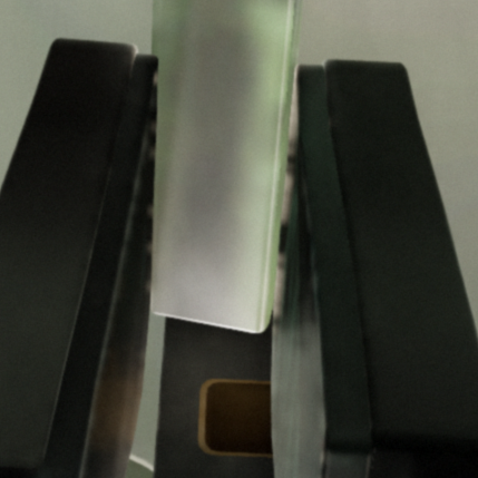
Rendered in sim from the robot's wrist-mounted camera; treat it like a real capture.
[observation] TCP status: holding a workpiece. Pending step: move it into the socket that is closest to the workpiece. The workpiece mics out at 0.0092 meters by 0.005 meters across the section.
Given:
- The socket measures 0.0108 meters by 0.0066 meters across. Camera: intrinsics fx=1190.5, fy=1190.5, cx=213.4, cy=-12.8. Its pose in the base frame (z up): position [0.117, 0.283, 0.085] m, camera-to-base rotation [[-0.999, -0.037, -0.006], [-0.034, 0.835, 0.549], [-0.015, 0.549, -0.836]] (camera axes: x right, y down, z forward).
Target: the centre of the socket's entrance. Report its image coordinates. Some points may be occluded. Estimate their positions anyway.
(272, 418)
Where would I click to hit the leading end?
(211, 303)
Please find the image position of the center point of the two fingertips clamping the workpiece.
(217, 159)
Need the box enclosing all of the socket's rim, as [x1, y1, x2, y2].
[203, 381, 342, 457]
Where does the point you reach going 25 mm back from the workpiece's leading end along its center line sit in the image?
(227, 16)
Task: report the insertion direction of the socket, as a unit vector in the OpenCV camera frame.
[-0.03, 0.84, 0.55]
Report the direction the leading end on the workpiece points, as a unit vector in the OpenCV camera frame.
[-0.04, 0.87, 0.49]
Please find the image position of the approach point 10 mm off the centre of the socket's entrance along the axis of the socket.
(280, 334)
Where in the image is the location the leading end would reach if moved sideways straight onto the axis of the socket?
(282, 308)
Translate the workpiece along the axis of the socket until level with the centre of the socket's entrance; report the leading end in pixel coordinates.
(206, 413)
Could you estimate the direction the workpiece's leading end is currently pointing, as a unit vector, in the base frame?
[0.01, 1.00, 0.07]
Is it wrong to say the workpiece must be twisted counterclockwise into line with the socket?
No
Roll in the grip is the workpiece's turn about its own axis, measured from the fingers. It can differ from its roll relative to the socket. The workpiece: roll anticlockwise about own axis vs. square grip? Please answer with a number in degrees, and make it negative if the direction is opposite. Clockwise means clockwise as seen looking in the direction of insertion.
-11
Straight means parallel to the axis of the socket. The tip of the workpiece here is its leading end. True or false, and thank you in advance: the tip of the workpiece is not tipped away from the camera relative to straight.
True
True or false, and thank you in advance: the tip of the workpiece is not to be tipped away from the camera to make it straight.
False
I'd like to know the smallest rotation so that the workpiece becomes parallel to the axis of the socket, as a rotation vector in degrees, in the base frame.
[-4, 0, 0]
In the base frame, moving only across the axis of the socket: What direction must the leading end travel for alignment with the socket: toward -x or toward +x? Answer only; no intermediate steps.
-x
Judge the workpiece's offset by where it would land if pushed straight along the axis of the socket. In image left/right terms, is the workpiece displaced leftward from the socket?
Yes
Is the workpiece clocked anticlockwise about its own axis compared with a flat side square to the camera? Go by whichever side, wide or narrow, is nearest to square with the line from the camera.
No
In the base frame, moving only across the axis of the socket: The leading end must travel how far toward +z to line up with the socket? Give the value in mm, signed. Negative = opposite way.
0.3
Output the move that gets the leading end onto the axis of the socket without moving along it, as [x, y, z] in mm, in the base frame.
[-5.4, 0.0, 0.3]
